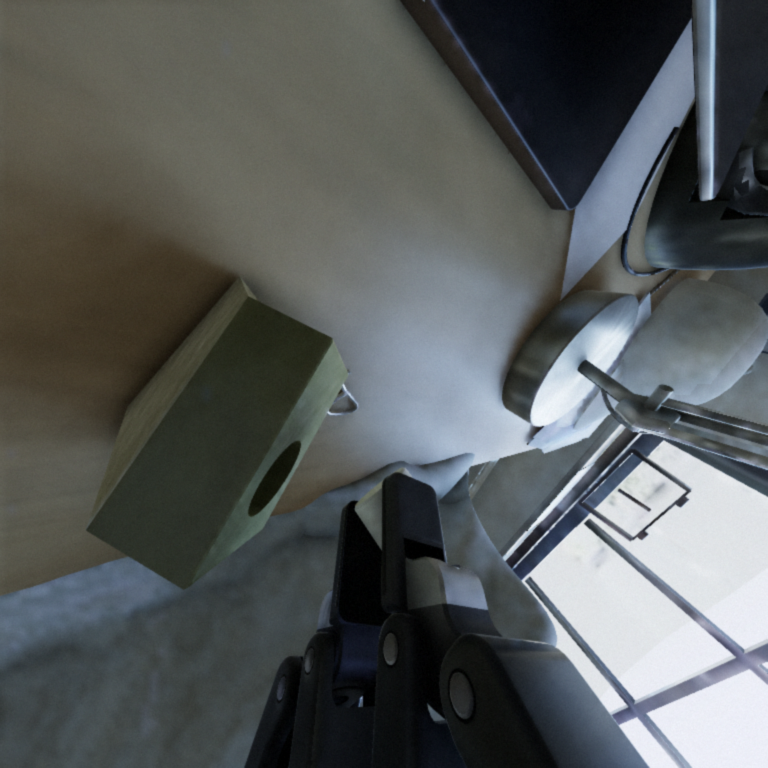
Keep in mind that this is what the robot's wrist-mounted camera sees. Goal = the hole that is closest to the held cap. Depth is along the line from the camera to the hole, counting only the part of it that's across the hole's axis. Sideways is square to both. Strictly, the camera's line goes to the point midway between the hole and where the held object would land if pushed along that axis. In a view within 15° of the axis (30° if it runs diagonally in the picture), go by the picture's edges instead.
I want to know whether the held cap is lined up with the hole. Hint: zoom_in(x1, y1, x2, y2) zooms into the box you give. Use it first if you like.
zoom_in(180, 270, 450, 540)
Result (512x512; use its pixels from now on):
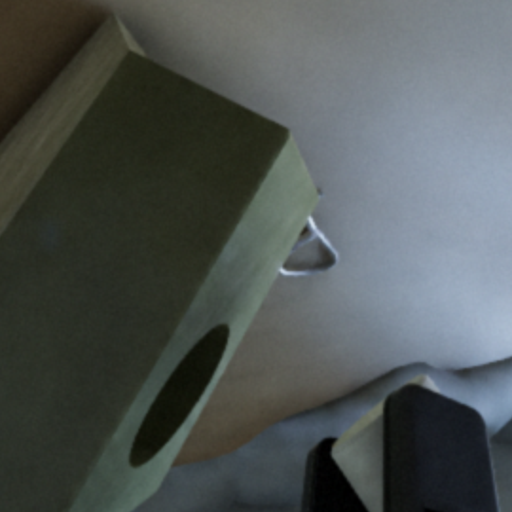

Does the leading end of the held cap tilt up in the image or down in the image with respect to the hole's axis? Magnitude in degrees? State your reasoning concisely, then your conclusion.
Leading end at (378, 409)
10 mm back along its center line: (406, 449)
If it were straight, that would be at (419, 431)
The difference has a component of 22.1 px down in the image
At about 5.04 px/mm, that's 22.1 / 5.04 = 4.4 mm
Its rear end leans asin(4.4 / 10) = 26° that way, so its leading end points up in the image
So: 26 deg up

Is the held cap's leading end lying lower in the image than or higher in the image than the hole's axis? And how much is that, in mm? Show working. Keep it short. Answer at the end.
Leading end at (378, 409), hole at (184, 391)
Gap along the axis ≈ 38.3 mm
Pushed straight in, it lands at (224, 326)
Its miss has a component of 76.0 px up in the image
Scale that way ≈ 5.04 px/mm
Offset = 76.0 / 5.04 = 15.1 mm
So: 15.1 mm higher

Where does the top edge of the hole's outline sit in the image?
(227, 324)

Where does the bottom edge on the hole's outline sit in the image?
(136, 468)

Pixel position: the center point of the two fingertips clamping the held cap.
(391, 429)

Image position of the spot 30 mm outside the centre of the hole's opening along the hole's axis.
(309, 460)

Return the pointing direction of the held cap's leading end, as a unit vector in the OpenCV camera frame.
[-0.60, -0.77, 0.20]

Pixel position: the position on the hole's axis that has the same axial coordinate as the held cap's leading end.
(344, 480)
